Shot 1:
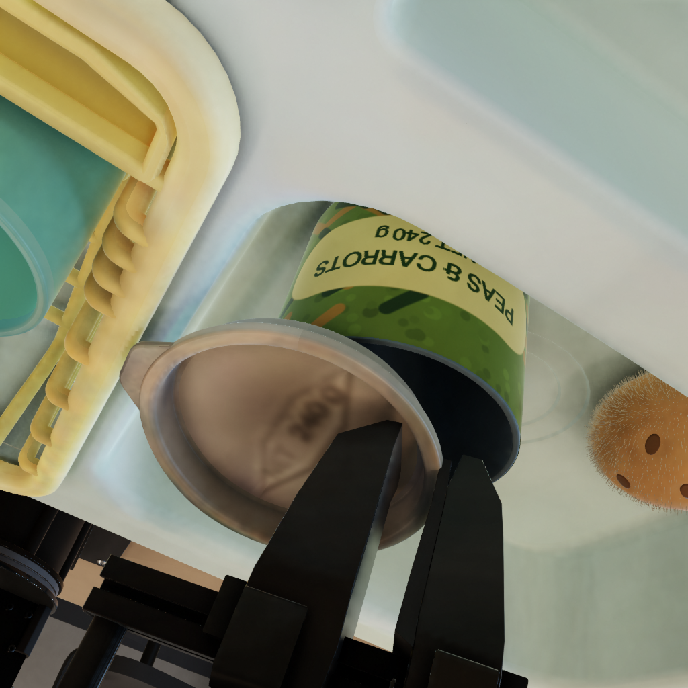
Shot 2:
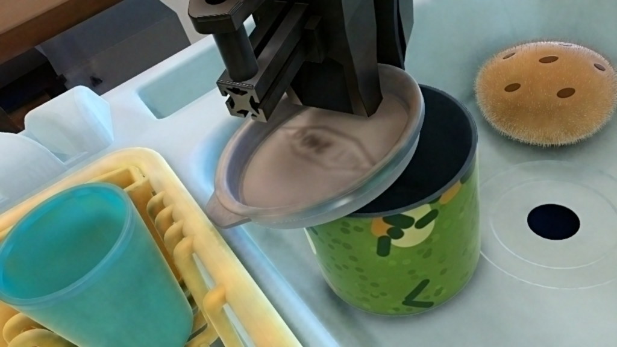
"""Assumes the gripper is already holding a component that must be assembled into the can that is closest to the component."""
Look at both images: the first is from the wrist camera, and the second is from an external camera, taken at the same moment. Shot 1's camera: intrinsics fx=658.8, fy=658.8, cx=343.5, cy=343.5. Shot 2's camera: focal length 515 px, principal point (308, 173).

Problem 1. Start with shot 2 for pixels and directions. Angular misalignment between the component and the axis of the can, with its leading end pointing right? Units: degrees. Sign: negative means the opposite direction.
10
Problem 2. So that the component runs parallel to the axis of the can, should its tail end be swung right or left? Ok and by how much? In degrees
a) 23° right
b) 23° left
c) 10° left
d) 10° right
d
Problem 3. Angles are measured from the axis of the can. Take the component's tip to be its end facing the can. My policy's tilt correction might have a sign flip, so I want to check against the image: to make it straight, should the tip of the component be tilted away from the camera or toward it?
The tip should be tilted away from the camera.
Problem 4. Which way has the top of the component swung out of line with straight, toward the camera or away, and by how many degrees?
Away from the camera, 6°
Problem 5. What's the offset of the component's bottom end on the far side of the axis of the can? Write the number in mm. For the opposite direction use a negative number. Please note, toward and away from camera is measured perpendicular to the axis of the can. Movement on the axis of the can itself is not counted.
-10
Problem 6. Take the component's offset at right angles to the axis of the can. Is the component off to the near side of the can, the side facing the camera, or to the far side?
near
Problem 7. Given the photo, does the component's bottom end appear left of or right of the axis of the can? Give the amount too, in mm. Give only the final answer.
16 mm left
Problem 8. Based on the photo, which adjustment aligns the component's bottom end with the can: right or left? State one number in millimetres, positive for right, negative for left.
16
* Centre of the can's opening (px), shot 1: (379, 430)
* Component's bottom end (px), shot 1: (297, 426)
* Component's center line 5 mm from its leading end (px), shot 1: (290, 442)
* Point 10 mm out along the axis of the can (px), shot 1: (371, 467)
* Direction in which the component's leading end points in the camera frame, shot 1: [0.23, -0.59, 0.78]
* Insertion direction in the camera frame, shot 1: [0.23, -0.74, 0.64]
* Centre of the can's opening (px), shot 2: (374, 140)
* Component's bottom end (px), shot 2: (324, 155)
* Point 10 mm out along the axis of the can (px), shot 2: (369, 117)
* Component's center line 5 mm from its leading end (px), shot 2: (317, 142)
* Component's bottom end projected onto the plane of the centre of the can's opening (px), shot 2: (330, 174)
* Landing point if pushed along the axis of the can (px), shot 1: (307, 396)
